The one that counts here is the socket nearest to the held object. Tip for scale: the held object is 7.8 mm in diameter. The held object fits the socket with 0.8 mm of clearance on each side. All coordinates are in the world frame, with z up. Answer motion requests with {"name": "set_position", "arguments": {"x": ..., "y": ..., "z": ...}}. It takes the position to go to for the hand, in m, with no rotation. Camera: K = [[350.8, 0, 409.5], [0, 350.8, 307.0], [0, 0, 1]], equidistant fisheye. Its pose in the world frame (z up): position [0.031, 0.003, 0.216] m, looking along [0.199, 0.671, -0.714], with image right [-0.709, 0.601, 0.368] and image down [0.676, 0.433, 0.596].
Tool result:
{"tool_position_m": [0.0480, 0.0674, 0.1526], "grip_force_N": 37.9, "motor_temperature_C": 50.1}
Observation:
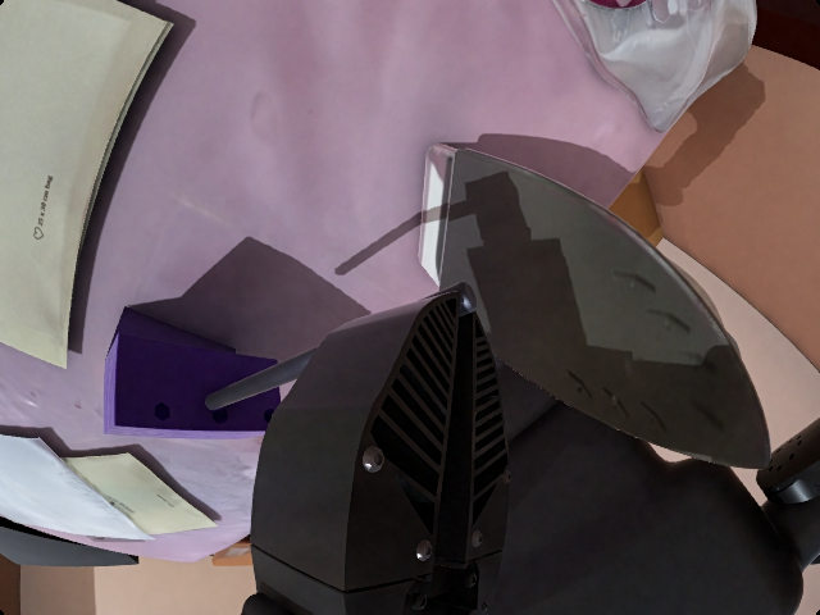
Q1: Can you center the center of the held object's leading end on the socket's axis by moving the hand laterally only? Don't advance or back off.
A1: {"name": "set_position", "arguments": {"x": 0.0491, "y": 0.0772, "z": 0.1550}}
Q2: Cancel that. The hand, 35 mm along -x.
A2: {"name": "set_position", "arguments": {"x": 0.0130, "y": 0.0674, "z": 0.1526}}
